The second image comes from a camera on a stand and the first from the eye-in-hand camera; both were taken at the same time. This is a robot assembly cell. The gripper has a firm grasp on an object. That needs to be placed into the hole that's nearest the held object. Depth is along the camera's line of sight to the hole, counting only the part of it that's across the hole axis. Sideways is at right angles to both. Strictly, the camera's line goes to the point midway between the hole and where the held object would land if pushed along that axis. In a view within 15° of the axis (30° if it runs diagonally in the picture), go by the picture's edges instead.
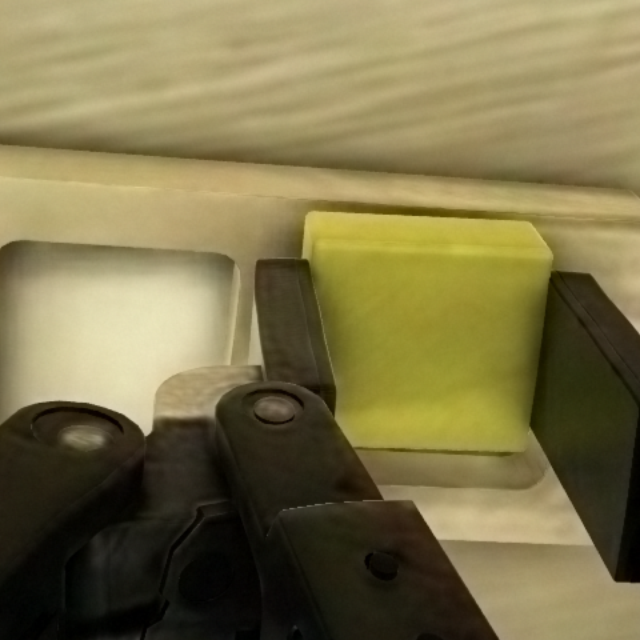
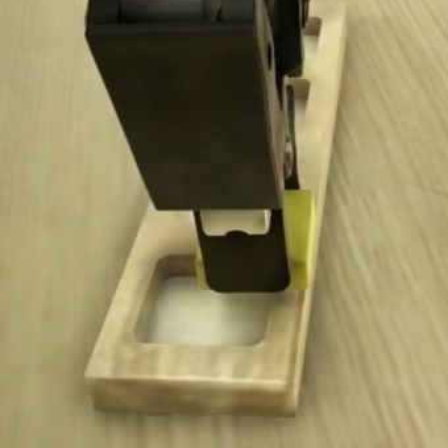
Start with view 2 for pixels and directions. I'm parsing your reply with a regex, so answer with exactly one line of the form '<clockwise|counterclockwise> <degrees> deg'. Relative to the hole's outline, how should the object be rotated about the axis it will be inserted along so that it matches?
clockwise 2.1 deg
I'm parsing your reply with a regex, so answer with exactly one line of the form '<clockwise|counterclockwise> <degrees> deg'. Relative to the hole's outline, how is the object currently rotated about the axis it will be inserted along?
counterclockwise 2.1 deg
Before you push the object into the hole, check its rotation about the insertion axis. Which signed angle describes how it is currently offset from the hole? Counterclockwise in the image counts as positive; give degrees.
+2.1°
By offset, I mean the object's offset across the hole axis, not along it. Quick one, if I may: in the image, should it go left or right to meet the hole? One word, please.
left
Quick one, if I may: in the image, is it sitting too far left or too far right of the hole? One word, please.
right
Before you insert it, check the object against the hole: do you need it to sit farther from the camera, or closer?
Closer
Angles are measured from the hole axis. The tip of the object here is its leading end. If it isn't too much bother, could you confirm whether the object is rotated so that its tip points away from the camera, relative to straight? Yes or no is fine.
No
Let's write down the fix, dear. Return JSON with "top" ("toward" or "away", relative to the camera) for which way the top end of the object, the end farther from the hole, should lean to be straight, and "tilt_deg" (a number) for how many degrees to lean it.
{"top": "toward", "tilt_deg": 1.9}
